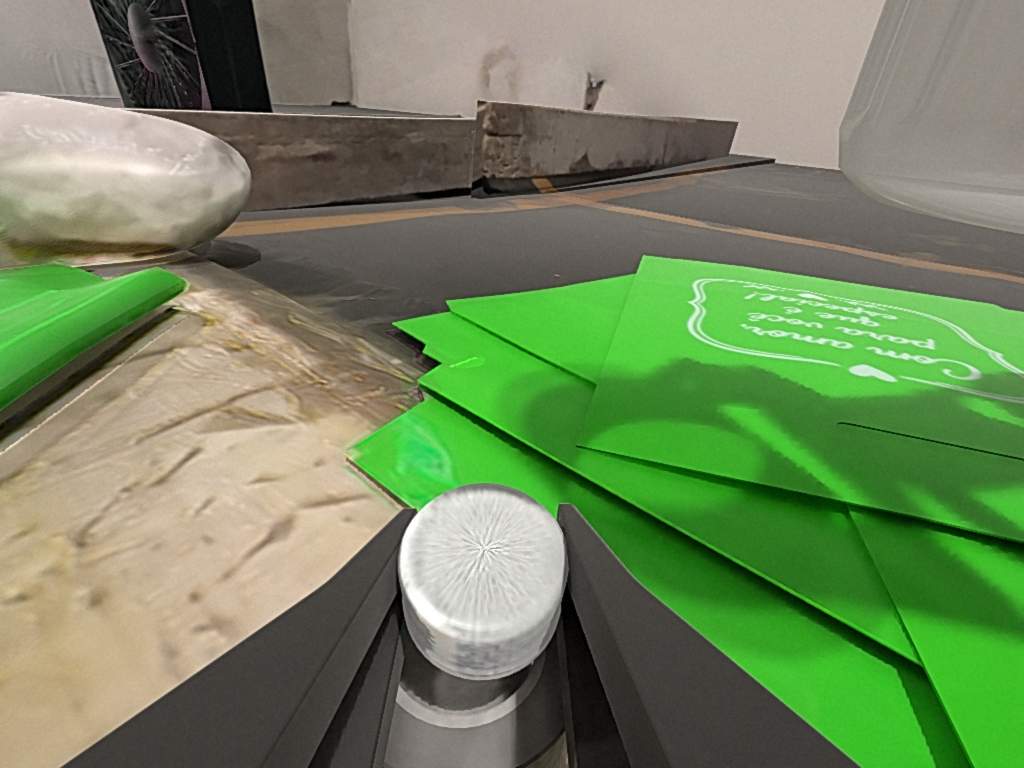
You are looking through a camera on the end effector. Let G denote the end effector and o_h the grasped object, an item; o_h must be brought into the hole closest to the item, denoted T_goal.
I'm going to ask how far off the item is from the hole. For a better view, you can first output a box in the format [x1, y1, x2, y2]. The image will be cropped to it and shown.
[260, 338, 690, 768]
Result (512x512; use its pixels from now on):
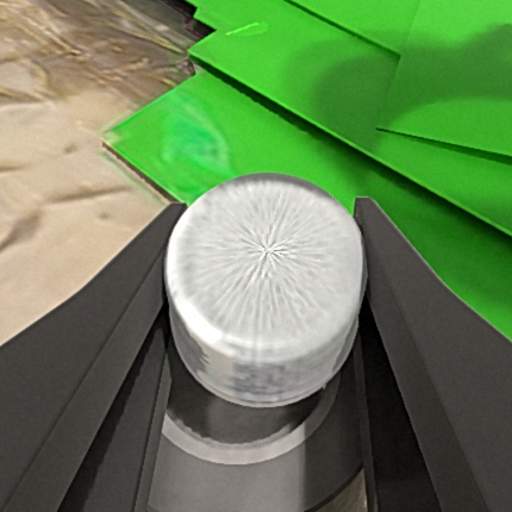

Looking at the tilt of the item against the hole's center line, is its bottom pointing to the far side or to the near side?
far side

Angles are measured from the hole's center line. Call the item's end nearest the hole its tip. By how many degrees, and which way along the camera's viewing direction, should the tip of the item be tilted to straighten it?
13° toward the camera

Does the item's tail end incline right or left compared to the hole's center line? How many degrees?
1 deg left

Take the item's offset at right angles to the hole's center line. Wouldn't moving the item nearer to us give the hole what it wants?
No

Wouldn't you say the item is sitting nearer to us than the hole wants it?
Yes

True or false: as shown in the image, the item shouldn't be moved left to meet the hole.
False

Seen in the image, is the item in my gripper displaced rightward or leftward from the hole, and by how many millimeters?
Rightward, 3.9 mm
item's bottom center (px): [265, 304]
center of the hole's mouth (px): [242, 357]
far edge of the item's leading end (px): [266, 222]
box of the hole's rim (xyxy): [153, 286, 327, 449]
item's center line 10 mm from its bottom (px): [266, 276]
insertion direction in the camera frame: [-0.06, 0.87, 0.49]
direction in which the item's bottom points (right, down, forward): [-0.05, 0.73, 0.68]
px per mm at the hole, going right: 5.3
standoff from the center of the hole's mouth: 18.5 mm
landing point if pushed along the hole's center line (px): [262, 371]
